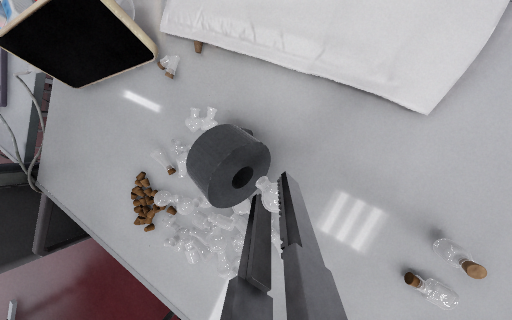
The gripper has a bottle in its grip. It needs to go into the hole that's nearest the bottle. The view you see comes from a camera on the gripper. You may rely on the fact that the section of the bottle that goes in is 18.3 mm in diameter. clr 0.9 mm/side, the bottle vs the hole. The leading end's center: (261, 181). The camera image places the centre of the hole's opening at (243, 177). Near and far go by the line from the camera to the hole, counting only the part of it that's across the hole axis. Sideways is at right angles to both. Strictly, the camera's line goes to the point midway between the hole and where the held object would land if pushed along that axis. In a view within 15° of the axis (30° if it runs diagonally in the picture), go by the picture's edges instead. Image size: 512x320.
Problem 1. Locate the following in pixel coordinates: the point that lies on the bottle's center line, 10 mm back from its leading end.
(270, 191)

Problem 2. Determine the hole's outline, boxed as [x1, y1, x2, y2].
[231, 166, 253, 188]

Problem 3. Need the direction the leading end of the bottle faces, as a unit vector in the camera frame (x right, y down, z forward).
[-0.57, -0.57, 0.59]

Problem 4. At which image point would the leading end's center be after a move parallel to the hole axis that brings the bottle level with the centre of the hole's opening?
(247, 169)

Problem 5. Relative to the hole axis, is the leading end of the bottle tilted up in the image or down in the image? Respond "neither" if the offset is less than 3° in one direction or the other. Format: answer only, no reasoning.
Up

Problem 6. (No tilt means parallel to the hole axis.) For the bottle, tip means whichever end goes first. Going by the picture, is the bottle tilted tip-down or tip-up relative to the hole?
tip-up
